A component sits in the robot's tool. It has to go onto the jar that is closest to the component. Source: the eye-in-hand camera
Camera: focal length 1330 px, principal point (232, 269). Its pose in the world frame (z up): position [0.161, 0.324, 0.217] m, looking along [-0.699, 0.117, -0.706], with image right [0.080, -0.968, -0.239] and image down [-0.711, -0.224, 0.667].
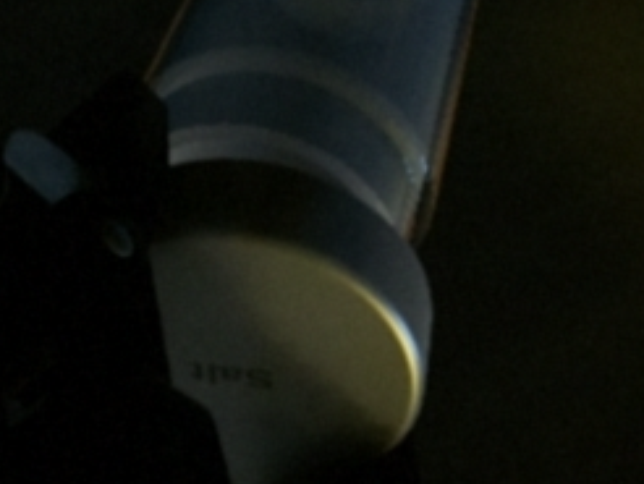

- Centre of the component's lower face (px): (251, 297)
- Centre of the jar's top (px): (270, 192)
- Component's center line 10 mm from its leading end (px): (237, 355)
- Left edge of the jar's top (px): (122, 142)
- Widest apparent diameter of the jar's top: 310 px
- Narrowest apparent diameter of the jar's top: 233 px
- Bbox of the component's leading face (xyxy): [78, 155, 431, 416]
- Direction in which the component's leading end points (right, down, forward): [0.18, -0.67, 0.72]
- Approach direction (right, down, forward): [0.24, -0.67, 0.71]
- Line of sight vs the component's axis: 45°
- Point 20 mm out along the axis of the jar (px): (234, 293)
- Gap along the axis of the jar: 19.7 mm
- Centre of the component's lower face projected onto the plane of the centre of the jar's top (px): (285, 197)
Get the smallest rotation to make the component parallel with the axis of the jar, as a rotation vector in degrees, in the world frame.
[-3, 0, 0]
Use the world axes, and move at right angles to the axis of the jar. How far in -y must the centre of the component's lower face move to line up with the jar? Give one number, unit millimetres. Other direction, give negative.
-2.1
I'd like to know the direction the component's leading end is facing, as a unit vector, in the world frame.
[-0.01, 0.06, -1.00]
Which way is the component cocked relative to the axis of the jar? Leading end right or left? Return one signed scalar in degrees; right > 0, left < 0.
-3
